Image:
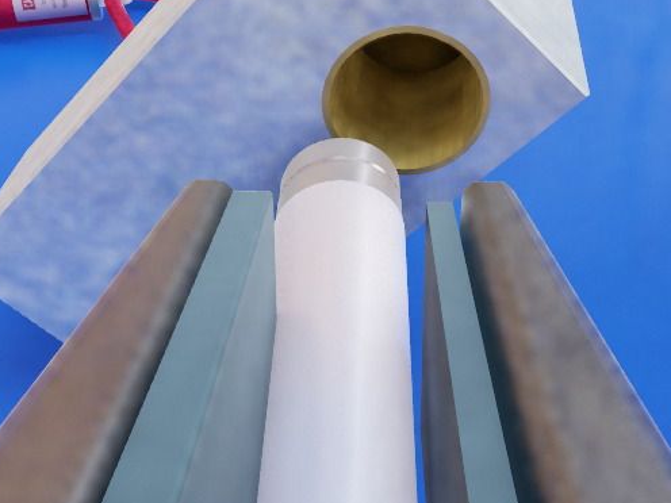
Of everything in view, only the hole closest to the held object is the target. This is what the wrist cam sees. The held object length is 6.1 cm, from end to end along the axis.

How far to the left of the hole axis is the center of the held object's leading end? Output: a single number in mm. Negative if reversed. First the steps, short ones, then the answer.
Leading end at (340, 179), hole at (405, 104)
Gap along the axis ≈ 9.8 mm
Pushed straight in, it lands at (349, 131)
Its miss has a component of 50.6 px to the left
Scale that way ≈ 9.29 px/mm
Offset = 50.6 / 9.29 = 5.4 mm
Final answer: 5.4
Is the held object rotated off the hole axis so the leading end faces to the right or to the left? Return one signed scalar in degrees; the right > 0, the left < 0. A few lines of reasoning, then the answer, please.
Leading end at (340, 179)
30 mm back along its center line: (324, 400)
If it were straight, that would be at (301, 385)
The difference has a component of 25.1 px to the right
At about 12.73 px/mm, that's 25.1 / 12.73 = 2.0 mm
Its tail end leans asin(2.0 / 30) = 4° that way, so its leading end points to the left
Final answer: -4
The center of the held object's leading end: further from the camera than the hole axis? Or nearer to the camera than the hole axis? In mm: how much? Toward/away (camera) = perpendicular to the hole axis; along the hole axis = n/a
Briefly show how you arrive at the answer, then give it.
Leading end at (340, 179), hole at (405, 104)
Gap along the axis ≈ 9.8 mm
Pushed straight in, it lands at (349, 131)
Its miss has a component of 35.3 px further from the camera
Scale that way ≈ 8.17 px/mm
Offset = 35.3 / 8.17 = 4.3 mm
Final answer: further, 4.3 mm
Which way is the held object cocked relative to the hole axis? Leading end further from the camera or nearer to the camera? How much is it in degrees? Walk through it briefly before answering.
Leading end at (340, 179)
30 mm back along its center line: (324, 400)
If it were straight, that would be at (301, 385)
The difference has a component of 13.0 px further from the camera
At about 9.11 px/mm, that's 13.0 / 9.11 = 1.4 mm
Its tail end leans asin(1.4 / 30) = 3° that way, so its leading end points nearer to the camera
Final answer: nearer, 3°
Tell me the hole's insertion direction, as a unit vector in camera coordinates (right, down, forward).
[0.12, -0.59, 0.80]
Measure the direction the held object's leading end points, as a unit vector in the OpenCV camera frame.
[0.05, -0.64, 0.77]
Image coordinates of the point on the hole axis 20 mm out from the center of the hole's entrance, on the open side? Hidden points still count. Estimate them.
(393, 208)
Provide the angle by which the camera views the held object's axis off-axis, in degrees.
36°
